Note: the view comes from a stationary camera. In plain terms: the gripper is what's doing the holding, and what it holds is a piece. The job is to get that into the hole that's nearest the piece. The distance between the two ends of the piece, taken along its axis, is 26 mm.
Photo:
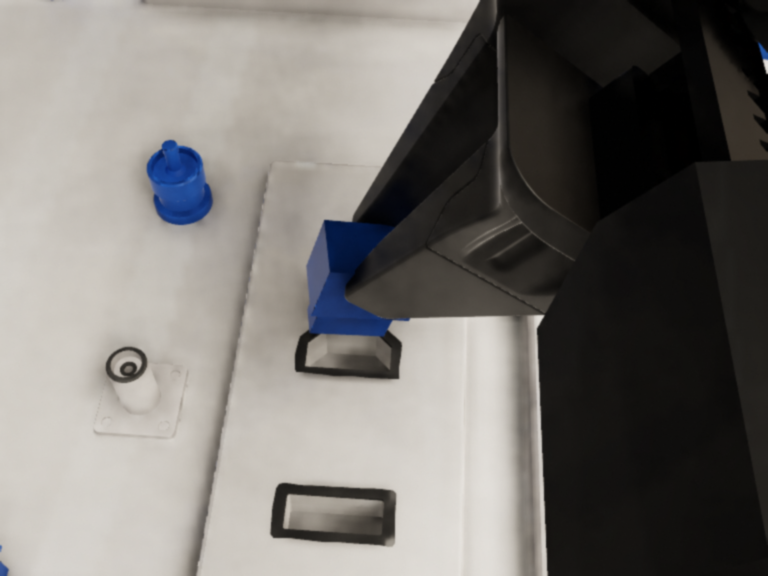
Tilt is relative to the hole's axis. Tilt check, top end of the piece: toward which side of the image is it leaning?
Right
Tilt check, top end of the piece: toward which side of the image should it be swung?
Left
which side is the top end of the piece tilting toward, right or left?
right
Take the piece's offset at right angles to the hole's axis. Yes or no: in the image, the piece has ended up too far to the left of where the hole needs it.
Yes
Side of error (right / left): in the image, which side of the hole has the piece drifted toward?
Left
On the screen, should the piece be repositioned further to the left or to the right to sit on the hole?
It should be repositioned further to the right.
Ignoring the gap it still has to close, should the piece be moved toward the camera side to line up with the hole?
Yes
